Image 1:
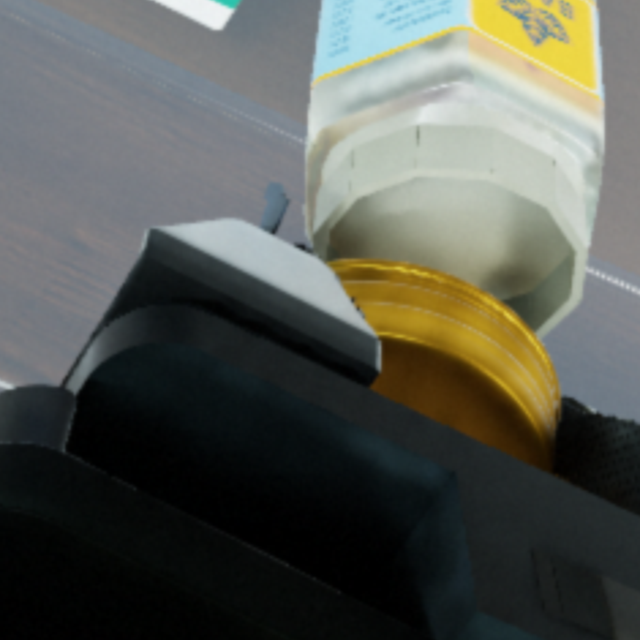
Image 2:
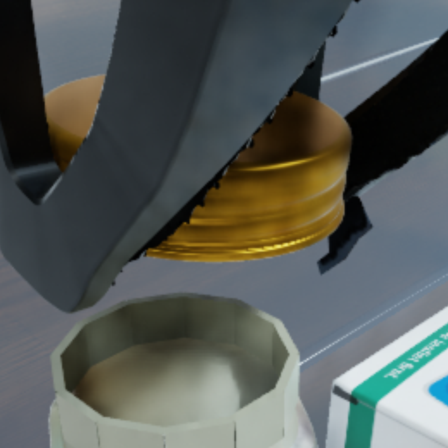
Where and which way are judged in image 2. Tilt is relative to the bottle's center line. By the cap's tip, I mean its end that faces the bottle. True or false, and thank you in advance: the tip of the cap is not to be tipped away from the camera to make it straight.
False

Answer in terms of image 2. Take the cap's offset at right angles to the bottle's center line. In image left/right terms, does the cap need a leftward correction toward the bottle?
Yes

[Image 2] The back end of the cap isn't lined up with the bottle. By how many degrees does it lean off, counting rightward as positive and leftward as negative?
+6°

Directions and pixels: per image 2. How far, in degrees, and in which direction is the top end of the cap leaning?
6° to the right

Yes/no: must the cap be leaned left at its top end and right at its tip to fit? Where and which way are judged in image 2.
yes

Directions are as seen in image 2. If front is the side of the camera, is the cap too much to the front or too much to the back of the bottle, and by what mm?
Too much to the back, 6.0 mm.
